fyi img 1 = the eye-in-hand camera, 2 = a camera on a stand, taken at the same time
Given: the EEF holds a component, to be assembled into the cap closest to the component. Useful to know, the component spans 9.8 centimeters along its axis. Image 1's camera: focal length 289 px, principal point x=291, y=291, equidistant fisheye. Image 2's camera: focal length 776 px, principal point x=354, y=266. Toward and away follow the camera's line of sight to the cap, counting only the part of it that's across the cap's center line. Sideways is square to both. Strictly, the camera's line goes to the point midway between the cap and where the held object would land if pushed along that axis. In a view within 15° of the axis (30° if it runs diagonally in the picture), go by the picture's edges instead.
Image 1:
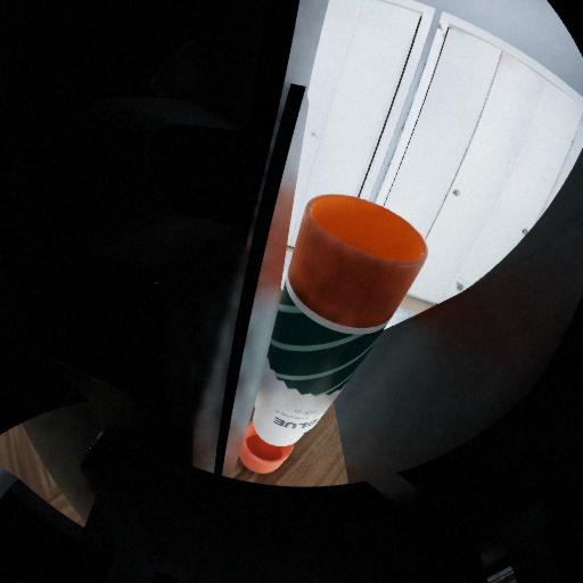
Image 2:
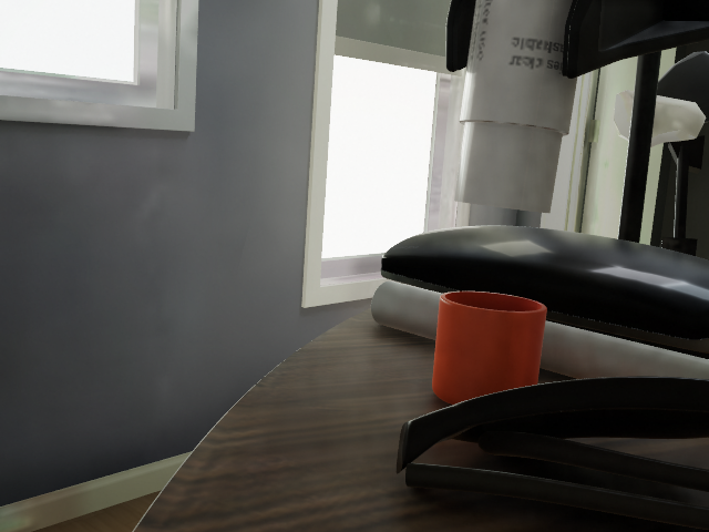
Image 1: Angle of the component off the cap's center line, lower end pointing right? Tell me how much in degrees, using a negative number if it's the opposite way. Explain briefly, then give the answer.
Lower end at x=279, y=421
50 mm back along its center line: x=309, y=360
If it were straight, that would be at x=313, y=356
The difference has a component of 2.0 px left
At about 3.25 px/mm, that's 2.0 / 3.25 = 0.6 mm
Its top leans asin(0.6 / 50) = 1° that way, so its lower end points right
=> 1
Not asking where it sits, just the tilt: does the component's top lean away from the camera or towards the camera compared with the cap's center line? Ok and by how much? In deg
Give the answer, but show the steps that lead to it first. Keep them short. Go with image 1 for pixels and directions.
If it were straight, the component would be seen about 27° from end-on
It's seen about 24° from end-on
Its top leans 27 - 24 = 3° towards the camera, so its lower end points away from the camera
=> Towards, 3°
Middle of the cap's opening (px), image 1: x=268, y=439
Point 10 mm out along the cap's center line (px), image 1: x=272, y=432
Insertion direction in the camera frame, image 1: [-0.24, 0.75, 0.62]
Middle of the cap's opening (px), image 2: x=492, y=301
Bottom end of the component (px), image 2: x=501, y=206
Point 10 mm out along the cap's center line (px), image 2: x=497, y=261
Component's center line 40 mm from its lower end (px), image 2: x=525, y=41
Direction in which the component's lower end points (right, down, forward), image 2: [-0.12, 0.99, 0.11]
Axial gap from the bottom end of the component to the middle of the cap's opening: 23.6 mm
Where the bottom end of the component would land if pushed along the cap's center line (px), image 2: x=491, y=300
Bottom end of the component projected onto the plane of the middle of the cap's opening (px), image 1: x=269, y=439
